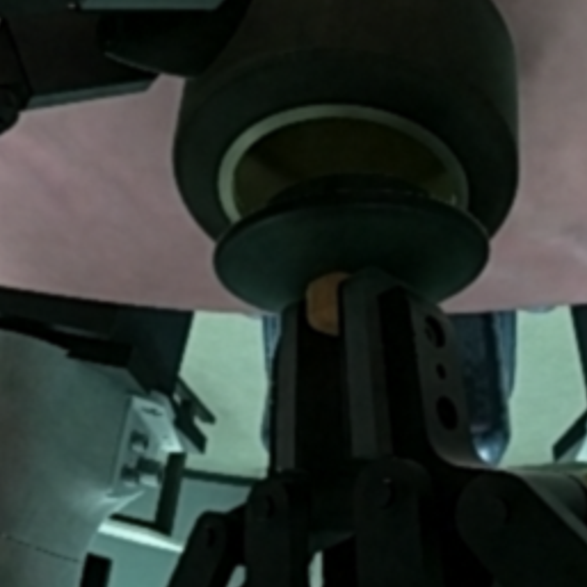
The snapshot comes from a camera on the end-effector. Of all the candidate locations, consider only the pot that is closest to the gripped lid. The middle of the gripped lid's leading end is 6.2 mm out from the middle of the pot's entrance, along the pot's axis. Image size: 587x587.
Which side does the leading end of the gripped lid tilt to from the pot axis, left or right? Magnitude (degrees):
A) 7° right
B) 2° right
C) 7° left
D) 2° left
C
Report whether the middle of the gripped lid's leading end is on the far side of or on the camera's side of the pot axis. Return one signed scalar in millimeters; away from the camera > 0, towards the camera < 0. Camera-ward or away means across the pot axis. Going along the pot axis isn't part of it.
-0.3
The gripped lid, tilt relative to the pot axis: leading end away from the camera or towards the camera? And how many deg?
9° towards
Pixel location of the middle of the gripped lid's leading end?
x=349, y=223
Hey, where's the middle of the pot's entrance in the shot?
x=342, y=204
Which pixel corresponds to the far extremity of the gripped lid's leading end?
x=344, y=263
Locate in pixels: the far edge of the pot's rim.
x=337, y=268
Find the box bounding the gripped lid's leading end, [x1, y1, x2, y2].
[258, 170, 439, 263]
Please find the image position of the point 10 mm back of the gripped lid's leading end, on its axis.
x=351, y=262
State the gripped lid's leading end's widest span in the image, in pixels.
182
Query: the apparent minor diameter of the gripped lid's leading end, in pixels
92
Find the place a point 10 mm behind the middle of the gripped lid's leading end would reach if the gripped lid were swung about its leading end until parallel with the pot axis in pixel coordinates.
x=346, y=258
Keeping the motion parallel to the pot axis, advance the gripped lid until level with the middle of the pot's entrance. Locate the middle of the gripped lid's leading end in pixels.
x=351, y=204
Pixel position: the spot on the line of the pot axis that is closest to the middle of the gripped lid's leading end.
x=340, y=224
